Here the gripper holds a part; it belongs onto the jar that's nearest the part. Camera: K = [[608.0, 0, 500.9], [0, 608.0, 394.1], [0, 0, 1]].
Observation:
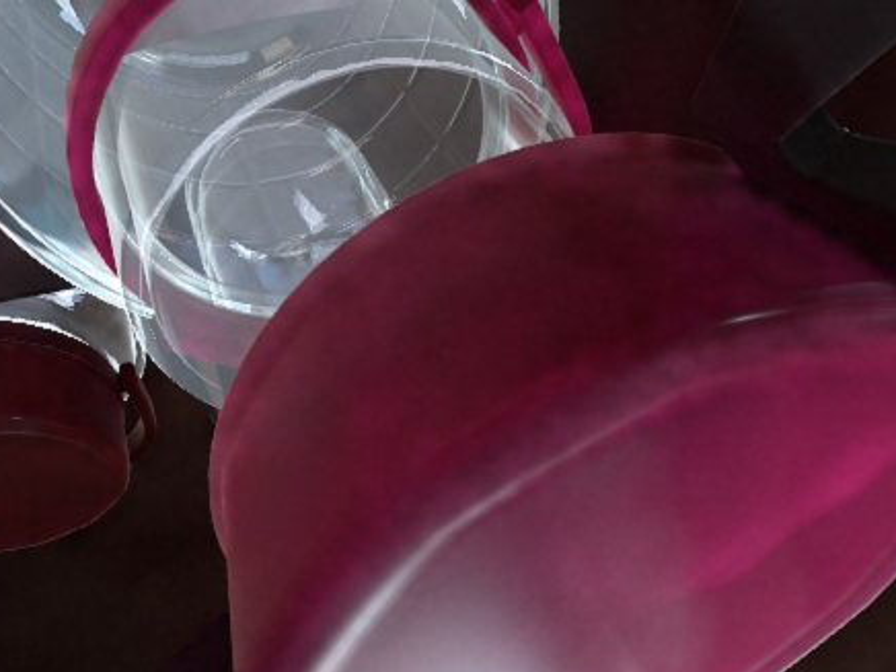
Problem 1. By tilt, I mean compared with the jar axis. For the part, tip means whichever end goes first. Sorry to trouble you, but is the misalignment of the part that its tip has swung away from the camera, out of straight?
Yes
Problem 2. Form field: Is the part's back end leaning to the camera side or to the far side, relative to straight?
The back end leans 14° to the camera side.
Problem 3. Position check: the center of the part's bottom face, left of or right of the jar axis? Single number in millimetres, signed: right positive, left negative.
11.1
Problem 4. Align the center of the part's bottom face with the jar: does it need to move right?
No
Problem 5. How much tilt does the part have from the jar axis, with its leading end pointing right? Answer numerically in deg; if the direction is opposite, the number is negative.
1
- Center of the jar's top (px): [389, 282]
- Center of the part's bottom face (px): [551, 452]
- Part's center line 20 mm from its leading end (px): [604, 541]
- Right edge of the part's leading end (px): [819, 303]
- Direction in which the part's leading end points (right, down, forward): [-0.36, -0.62, 0.70]
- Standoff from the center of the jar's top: 52.1 mm
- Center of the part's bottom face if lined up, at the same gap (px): [493, 478]
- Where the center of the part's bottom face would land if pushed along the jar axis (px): [437, 264]
